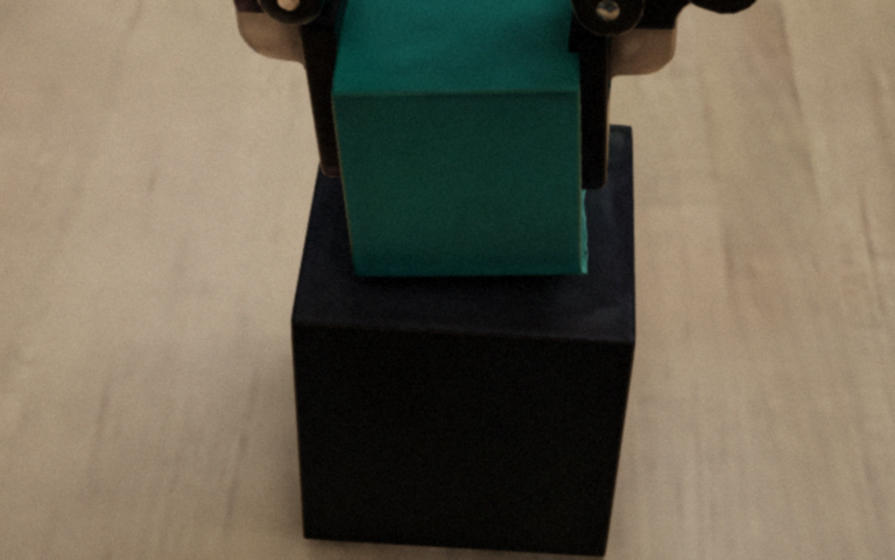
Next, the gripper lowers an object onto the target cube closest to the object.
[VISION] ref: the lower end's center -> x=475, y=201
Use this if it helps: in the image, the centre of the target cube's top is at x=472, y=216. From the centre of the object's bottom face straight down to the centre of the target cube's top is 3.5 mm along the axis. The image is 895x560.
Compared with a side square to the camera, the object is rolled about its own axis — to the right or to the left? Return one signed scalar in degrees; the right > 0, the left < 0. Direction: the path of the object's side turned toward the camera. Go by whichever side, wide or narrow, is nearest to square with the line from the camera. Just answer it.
-4
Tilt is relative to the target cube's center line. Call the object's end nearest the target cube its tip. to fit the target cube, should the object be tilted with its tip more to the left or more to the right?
left
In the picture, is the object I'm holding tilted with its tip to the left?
No
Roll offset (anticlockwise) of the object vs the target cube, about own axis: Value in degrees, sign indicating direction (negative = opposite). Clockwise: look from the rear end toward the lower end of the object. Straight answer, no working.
1
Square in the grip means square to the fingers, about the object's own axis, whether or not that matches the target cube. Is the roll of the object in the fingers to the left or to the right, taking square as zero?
right
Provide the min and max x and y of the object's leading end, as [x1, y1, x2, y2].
[354, 129, 590, 280]
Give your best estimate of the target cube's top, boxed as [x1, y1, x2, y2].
[288, 105, 637, 343]
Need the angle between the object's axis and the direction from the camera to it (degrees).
49°
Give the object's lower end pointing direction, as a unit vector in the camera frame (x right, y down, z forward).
[0.06, 0.72, 0.69]
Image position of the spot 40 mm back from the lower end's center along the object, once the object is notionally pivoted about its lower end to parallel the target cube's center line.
x=482, y=39
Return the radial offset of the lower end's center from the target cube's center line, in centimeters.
0.08 cm
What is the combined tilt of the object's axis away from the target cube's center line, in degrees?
5°
